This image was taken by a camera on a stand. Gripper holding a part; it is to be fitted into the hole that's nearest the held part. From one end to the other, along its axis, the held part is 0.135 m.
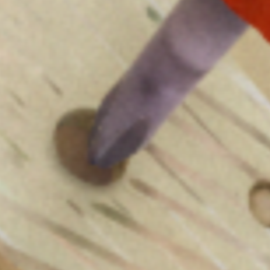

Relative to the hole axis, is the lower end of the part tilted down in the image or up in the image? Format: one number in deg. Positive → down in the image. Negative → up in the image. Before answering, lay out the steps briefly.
Lower end at [96, 157]
30 mm back along its center line: [169, 68]
If it were straight, that would be at [160, 87]
The difference has a component of 22.9 px up in the image
At about 6.22 px/mm, that's 22.9 / 6.22 = 3.7 mm
Its rear end leans asin(3.7 / 30) = 7° that way, so its lower end points down in the image
Answer: 7

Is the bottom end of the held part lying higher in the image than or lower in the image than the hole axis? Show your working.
Lower end at [96, 157], hole at [93, 146]
Gap along the axis ≈ 1.4 mm
Pushed straight in, it lands at [93, 160]
Its miss has a component of 14.1 px down in the image
Scale that way ≈ 5.06 px/mm
Offset = 14.1 / 5.06 = 2.8 mm
Answer: lower

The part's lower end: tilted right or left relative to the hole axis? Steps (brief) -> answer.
Lower end at [96, 157]
30 mm back along its center line: [169, 68]
If it were straight, that would be at [160, 87]
The difference has a component of 9.5 px right
At about 6.25 px/mm, that's 9.5 / 6.25 = 1.5 mm
Its rear end leans asin(1.5 / 30) = 3° that way, so its lower end points left
Answer: left
